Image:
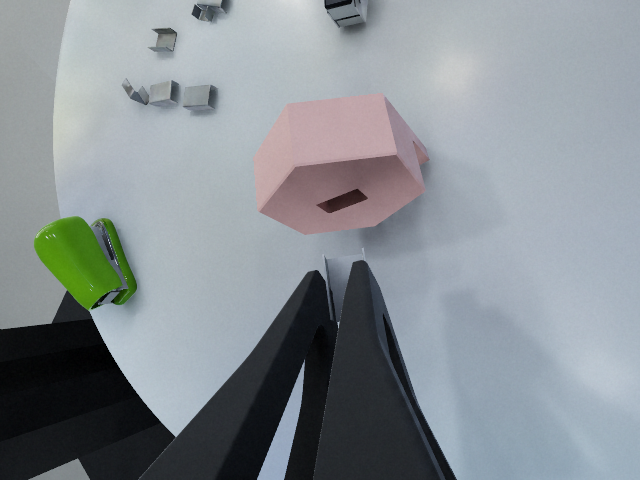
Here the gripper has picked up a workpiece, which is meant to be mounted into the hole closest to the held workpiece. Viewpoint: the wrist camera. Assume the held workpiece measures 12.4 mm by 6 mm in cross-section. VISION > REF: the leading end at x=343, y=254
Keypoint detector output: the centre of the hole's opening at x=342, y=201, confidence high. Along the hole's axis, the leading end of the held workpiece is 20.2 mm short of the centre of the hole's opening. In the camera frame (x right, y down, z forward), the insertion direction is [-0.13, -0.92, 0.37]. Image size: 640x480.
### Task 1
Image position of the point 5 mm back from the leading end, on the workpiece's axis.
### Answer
x=346, y=269

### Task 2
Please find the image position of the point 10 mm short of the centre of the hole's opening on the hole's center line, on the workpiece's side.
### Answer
x=347, y=228

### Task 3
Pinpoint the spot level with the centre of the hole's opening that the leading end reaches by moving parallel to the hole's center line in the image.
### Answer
x=334, y=195

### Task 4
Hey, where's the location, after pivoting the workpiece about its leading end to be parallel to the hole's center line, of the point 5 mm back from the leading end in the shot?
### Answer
x=346, y=269

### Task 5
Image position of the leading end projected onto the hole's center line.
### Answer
x=352, y=258

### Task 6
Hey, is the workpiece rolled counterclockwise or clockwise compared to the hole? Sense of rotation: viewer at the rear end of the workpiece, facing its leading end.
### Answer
clockwise

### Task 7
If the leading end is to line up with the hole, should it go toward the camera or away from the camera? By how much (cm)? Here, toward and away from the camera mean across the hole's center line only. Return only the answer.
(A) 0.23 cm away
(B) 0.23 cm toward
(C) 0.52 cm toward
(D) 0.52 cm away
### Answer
D
